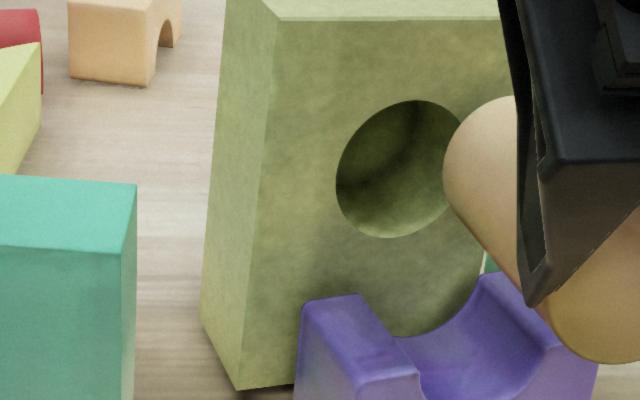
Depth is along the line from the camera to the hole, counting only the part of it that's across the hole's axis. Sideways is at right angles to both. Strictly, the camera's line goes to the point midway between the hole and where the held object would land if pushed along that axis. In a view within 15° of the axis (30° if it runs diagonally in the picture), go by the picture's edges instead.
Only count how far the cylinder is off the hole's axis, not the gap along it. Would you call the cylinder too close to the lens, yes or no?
No
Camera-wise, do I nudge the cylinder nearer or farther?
nearer
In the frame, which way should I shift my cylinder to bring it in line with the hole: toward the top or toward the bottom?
bottom
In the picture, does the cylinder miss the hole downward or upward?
It misses upward in the picture.
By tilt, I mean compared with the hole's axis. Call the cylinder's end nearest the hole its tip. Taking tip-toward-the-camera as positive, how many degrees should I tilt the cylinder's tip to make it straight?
12.7 degrees
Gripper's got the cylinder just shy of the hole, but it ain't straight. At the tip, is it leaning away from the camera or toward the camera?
Away
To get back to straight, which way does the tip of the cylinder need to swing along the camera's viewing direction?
Toward the camera
